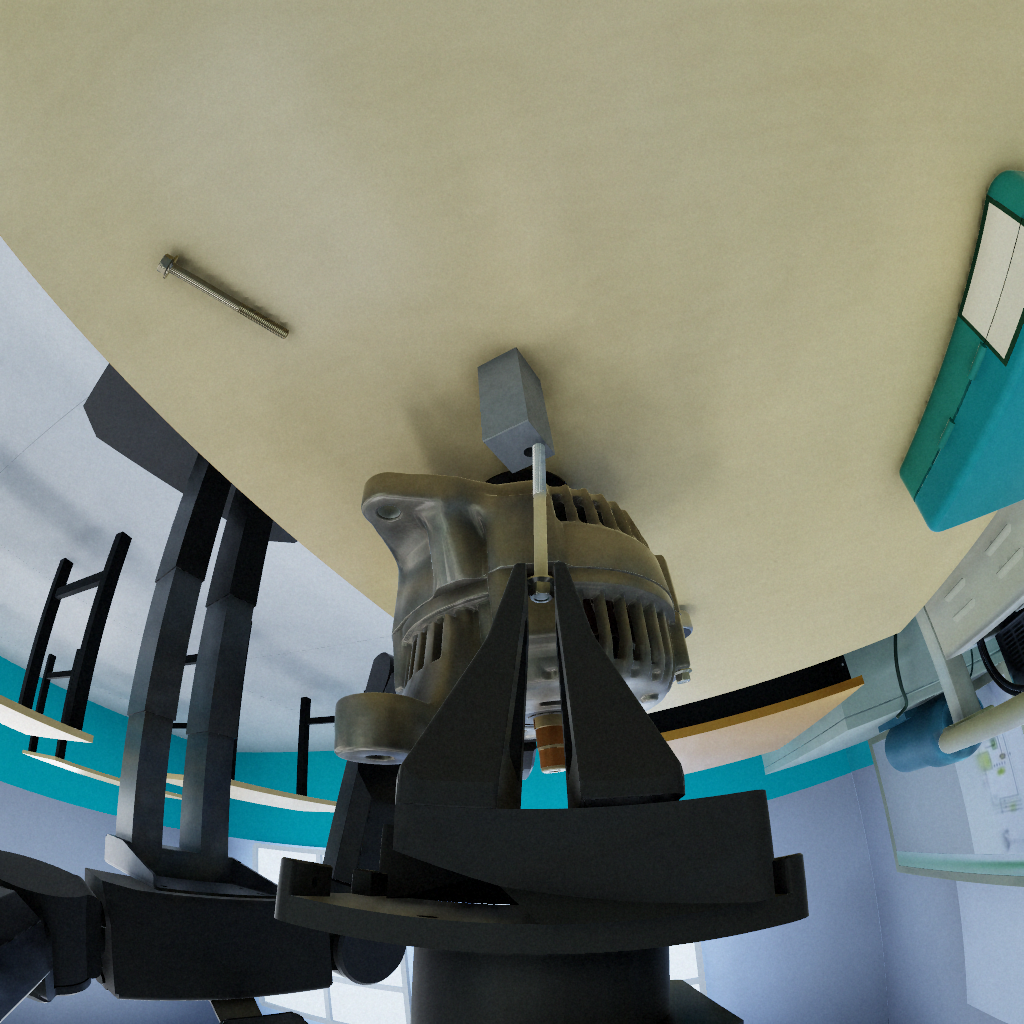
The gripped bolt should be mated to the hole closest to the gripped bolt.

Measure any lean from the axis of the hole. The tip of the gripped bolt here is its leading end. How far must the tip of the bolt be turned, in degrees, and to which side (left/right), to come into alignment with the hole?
6 degrees, left
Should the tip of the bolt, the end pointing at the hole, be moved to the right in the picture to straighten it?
No
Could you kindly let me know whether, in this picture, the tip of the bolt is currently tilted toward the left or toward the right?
The tip is tilted toward the right.
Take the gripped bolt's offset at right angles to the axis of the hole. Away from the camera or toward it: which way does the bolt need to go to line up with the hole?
away
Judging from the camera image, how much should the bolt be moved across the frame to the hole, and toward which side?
3.4 mm toward the left
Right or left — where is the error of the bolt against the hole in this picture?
Right
